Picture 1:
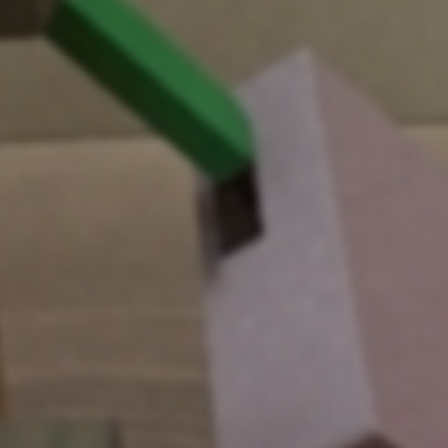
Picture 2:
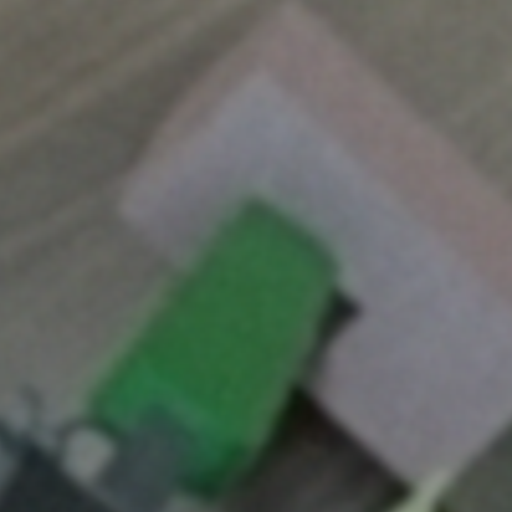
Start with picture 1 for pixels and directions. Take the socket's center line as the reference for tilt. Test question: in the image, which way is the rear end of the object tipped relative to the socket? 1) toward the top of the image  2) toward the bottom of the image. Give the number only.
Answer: 1
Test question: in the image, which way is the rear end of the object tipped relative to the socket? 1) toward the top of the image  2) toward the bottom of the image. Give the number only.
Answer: 1
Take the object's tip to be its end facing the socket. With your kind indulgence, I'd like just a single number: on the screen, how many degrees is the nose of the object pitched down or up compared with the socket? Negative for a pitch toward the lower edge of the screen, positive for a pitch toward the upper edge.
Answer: -3°
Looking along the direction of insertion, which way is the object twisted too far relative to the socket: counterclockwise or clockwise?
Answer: counterclockwise
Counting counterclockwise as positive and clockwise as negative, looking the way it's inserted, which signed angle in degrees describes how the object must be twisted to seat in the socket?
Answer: -7°
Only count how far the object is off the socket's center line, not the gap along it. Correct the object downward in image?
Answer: Yes
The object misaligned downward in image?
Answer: No
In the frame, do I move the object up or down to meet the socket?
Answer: down
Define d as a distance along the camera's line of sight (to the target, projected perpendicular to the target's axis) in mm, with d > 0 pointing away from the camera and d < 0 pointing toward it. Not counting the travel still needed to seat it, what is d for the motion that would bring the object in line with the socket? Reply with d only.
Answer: -2
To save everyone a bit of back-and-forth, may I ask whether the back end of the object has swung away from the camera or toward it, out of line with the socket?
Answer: Away
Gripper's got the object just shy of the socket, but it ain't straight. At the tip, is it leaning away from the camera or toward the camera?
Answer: Toward
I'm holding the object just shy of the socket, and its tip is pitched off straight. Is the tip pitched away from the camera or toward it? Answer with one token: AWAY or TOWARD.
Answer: TOWARD
